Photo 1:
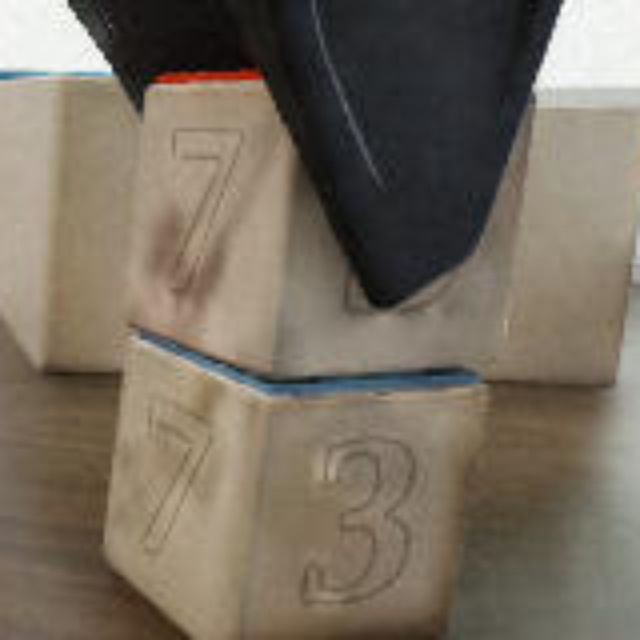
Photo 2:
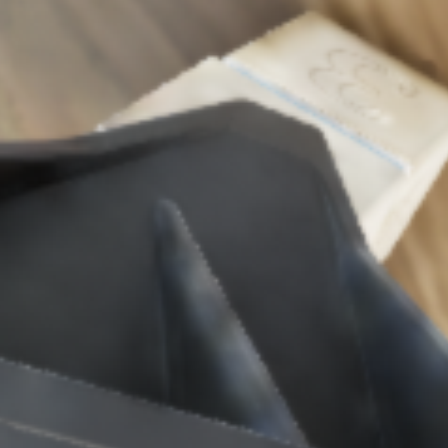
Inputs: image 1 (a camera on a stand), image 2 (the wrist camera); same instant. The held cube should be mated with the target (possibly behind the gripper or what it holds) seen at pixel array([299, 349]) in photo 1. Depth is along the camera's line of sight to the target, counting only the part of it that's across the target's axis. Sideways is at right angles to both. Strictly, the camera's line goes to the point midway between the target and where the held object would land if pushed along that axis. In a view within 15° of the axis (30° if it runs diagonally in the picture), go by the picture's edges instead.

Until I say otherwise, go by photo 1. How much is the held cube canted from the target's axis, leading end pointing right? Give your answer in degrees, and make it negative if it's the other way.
1
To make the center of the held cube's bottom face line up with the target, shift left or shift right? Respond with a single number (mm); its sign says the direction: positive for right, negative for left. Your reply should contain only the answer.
0
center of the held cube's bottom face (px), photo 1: (302, 345)
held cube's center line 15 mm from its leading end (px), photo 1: (311, 211)
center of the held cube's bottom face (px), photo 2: (267, 198)
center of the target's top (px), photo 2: (269, 199)
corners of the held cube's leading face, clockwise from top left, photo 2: (210, 51), (411, 171), (319, 336), (138, 223)
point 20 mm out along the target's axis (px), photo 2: (205, 260)
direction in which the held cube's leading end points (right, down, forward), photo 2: [0.39, -0.44, 0.81]
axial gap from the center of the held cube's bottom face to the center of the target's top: 1 mm
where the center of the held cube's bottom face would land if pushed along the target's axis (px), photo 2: (268, 197)
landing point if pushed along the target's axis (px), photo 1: (302, 350)
